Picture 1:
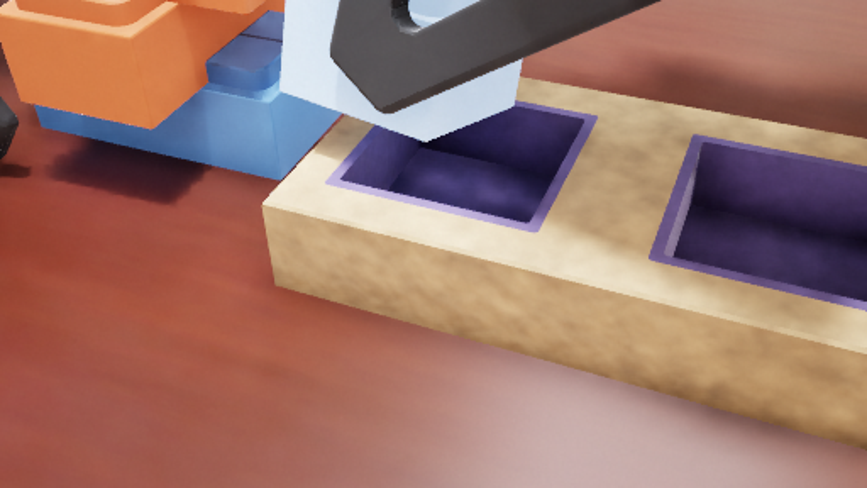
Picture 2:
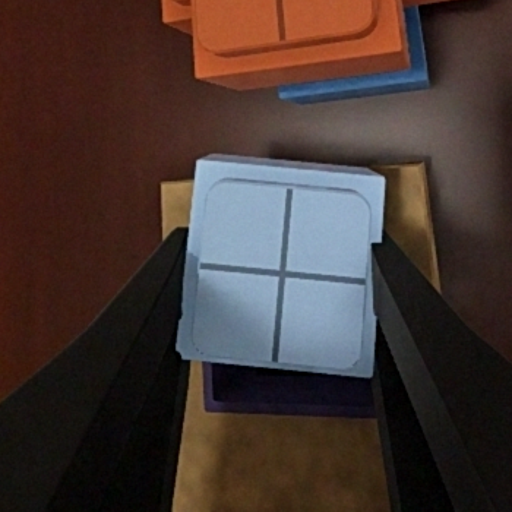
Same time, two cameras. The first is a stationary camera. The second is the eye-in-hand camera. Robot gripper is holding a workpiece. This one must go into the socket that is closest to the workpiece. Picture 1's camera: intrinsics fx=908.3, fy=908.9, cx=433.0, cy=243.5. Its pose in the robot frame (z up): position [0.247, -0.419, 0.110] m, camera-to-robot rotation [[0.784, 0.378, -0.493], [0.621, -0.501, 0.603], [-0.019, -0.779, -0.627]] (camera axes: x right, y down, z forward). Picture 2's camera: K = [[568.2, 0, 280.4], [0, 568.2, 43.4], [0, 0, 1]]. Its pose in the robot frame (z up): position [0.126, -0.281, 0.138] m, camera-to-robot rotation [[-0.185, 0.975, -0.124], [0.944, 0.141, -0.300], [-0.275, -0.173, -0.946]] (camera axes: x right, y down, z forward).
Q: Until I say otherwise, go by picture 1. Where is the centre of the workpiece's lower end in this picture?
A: [400, 99]
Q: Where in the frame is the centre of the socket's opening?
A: [467, 148]
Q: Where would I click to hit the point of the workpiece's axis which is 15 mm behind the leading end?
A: [411, 17]
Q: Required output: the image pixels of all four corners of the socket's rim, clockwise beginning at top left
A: [418, 87], [586, 119], [529, 223], [338, 179]
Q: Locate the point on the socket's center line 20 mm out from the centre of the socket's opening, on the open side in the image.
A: [468, 48]
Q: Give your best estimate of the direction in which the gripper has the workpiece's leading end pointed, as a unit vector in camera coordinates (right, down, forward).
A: [-0.14, 0.89, 0.43]
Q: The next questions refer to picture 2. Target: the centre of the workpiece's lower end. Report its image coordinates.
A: [282, 242]
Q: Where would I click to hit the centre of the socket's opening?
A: [288, 309]
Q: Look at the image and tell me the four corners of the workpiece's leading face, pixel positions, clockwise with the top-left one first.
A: [211, 153], [369, 168], [357, 335], [193, 318]
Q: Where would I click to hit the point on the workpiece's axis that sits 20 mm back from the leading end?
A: [282, 267]
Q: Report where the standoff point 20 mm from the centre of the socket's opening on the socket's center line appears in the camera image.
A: [257, 341]
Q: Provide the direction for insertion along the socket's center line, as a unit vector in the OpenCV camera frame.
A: [0.27, 0.17, 0.95]
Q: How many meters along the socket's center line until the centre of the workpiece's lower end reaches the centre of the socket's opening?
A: 0.0065 m
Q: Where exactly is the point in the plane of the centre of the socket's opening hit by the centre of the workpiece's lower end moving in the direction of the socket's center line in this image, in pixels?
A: [291, 237]
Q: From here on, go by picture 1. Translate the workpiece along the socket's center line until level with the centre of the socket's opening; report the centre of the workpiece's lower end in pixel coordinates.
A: [402, 129]
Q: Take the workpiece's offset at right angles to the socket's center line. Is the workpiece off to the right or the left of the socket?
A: It's off to the left.
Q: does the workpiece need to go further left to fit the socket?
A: no
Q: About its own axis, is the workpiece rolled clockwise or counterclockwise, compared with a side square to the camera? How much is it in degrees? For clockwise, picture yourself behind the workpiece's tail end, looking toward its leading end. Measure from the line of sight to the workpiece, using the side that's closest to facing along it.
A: clockwise, 32 deg
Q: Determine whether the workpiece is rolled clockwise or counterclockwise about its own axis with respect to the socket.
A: clockwise
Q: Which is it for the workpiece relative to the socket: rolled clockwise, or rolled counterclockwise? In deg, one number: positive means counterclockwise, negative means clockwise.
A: -10
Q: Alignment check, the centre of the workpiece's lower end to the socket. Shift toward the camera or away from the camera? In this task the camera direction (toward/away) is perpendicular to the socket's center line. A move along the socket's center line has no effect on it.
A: toward
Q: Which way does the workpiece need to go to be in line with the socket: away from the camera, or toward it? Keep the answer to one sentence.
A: It needs to go toward the camera.
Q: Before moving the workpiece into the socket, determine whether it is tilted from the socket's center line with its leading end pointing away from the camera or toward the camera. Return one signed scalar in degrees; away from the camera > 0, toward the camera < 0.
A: -13
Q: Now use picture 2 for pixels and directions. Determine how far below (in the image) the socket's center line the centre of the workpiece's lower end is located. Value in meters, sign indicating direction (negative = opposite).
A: -0.0140
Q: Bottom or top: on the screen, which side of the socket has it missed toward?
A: top
